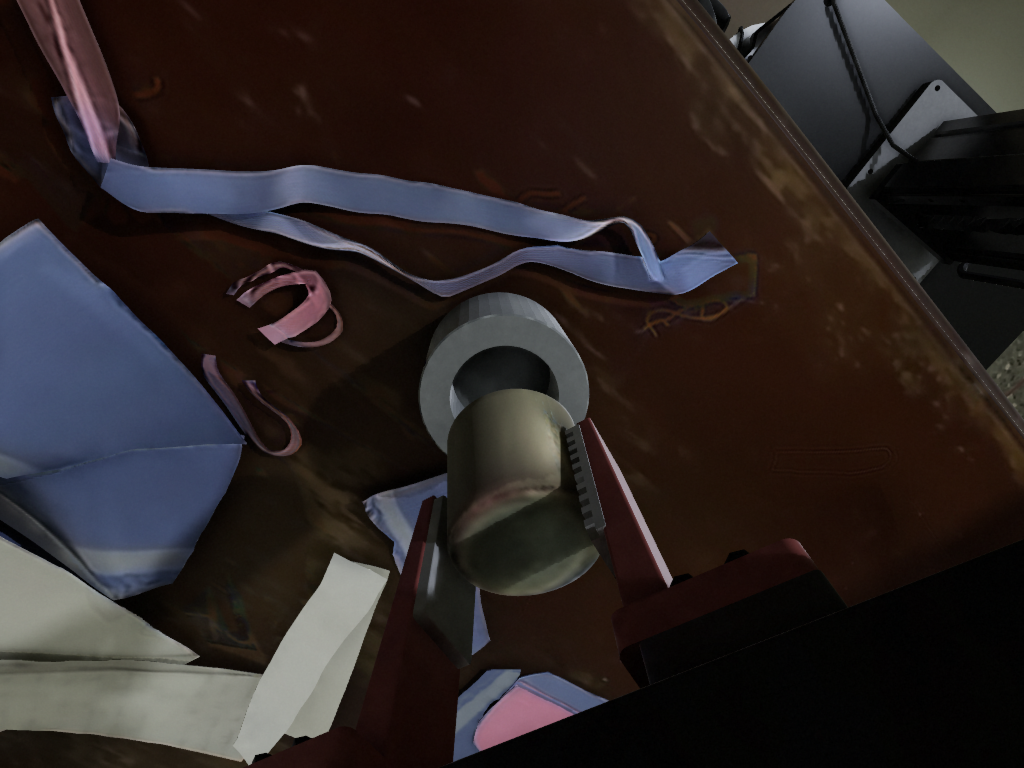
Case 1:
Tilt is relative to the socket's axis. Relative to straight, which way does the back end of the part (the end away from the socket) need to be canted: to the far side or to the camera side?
Camera side

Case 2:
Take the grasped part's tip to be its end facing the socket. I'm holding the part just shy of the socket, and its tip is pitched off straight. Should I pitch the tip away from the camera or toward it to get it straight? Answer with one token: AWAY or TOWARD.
AWAY

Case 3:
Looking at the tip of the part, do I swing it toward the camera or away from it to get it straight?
Away
